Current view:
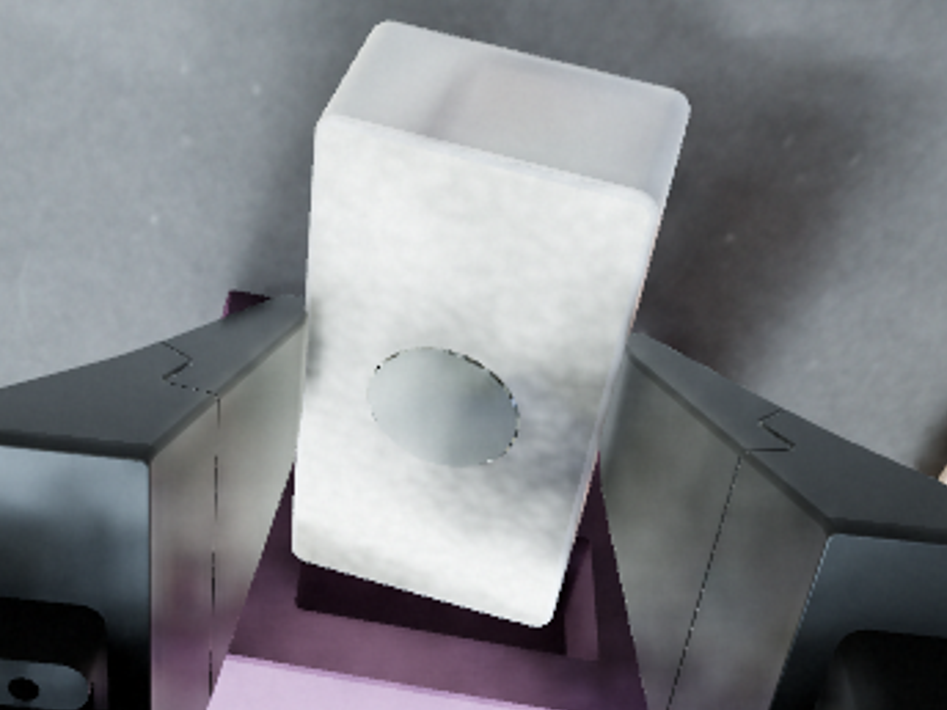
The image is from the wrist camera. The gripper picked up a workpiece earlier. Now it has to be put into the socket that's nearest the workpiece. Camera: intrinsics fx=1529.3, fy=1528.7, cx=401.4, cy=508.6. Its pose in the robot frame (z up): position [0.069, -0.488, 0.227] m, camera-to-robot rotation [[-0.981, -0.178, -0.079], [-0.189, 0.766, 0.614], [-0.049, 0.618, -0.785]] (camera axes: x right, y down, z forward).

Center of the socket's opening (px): [450, 571]
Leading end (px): [436, 540]
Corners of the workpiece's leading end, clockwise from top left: [337, 455], [577, 522], [545, 633], [290, 559]
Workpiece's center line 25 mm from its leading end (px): [458, 412]
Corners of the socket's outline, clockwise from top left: [312, 487], [589, 538], [599, 661], [294, 608]
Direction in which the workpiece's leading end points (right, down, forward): [-0.09, 0.66, 0.74]
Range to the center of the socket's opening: 21.5 cm
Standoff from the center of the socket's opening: 5 mm
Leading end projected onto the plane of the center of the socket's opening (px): [430, 566]
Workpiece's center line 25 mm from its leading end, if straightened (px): [476, 393]
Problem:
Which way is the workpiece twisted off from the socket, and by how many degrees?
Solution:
Clockwise, 12.2°
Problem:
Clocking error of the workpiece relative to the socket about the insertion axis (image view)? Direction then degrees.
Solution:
CW 12.2 deg
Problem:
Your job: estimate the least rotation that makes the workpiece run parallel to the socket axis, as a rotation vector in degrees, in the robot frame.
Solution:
[10, 0, -5]
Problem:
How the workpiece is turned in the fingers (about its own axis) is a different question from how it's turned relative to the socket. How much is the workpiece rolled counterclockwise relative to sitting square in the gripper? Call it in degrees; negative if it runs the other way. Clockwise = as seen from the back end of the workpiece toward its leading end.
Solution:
-12.7
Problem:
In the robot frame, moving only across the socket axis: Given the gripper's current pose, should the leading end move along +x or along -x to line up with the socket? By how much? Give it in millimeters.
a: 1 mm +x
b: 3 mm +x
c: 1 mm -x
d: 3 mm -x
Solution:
d
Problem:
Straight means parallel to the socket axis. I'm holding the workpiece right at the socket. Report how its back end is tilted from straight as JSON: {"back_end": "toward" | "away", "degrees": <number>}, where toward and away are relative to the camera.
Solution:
{"back_end": "toward", "degrees": 10.5}
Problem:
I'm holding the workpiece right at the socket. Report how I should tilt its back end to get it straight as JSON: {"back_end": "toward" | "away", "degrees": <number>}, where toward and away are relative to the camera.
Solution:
{"back_end": "away", "degrees": 10.5}
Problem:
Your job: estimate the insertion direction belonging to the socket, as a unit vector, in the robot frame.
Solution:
[0.00, 1.00, 0.00]
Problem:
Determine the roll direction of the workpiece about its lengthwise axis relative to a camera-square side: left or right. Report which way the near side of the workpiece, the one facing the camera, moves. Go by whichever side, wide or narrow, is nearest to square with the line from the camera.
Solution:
Left
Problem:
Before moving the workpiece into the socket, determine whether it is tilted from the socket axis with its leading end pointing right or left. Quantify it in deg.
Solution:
Right, 3.5°
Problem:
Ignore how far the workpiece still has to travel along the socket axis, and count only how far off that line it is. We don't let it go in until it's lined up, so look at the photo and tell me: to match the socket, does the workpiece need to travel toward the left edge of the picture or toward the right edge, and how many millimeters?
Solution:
Toward the right edge, 3 mm
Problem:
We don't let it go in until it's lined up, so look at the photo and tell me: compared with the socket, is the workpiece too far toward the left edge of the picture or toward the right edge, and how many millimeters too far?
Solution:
Toward the left edge, 3 mm
